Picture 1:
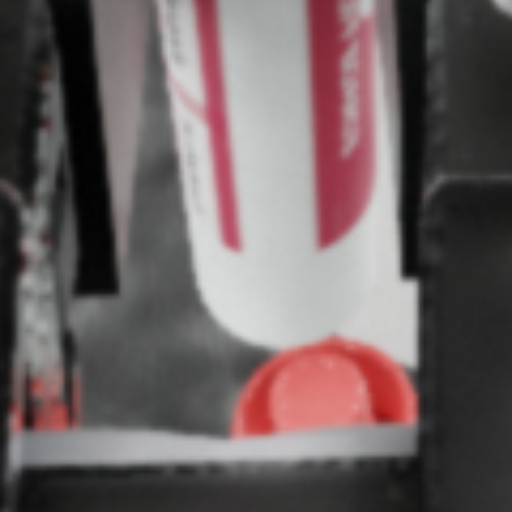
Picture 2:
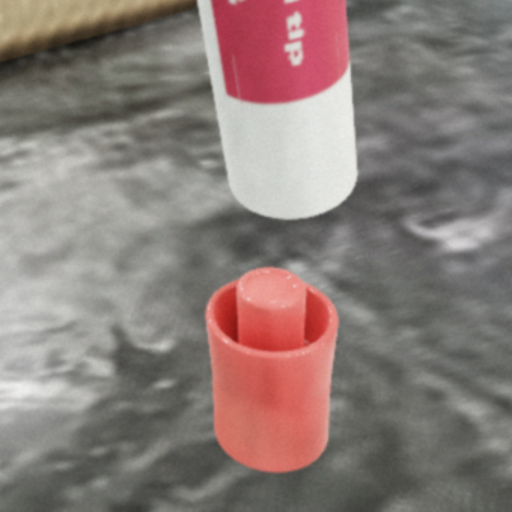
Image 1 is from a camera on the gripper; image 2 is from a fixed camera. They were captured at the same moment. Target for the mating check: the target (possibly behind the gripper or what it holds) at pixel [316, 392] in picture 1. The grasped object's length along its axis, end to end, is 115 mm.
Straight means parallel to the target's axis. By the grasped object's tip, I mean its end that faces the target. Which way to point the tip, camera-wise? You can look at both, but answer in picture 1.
Toward the camera.

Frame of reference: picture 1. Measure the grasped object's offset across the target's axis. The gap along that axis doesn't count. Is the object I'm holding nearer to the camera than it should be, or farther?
It's farther than it should be.

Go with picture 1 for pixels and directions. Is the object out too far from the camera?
Yes
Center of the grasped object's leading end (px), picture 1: (286, 266)
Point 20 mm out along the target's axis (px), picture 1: (282, 274)
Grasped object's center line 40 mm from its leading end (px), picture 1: (270, 47)
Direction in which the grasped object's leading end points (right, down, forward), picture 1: [0.00, 0.63, 0.78]
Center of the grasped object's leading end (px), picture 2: (292, 178)
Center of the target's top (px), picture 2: (271, 285)
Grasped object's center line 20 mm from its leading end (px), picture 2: (277, 56)
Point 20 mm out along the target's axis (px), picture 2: (271, 162)
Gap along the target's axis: 16.9 mm
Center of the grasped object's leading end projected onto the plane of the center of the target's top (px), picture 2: (291, 281)
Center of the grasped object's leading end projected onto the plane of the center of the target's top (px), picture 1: (314, 365)

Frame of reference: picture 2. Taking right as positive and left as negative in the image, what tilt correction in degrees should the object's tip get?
-5.8°

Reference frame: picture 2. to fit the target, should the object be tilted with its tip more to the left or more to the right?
left

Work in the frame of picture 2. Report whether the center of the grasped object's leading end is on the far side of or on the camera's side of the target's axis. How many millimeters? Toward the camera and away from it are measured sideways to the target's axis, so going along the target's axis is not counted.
Far side, 1.2 mm

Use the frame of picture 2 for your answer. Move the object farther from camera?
No
